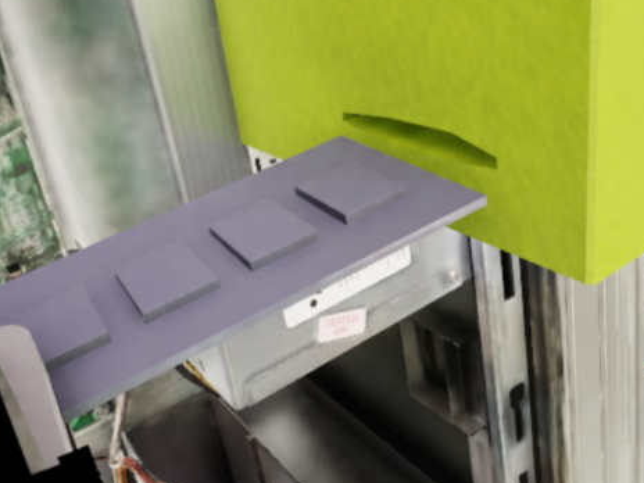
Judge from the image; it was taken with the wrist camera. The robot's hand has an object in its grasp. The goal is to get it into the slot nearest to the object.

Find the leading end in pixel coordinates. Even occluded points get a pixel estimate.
(403, 164)
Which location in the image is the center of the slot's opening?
(409, 135)
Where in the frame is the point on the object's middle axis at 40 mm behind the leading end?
(144, 285)
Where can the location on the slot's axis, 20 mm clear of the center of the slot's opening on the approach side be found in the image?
(301, 182)
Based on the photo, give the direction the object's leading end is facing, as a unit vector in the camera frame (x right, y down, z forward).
[0.89, -0.37, 0.28]
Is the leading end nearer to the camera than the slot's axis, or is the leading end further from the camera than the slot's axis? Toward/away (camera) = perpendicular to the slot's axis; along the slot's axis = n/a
Nearer
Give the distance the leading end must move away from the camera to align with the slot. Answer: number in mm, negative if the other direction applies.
3.1
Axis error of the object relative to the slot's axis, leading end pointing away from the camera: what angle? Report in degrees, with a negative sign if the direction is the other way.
-6
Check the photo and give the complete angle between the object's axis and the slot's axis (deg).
6°
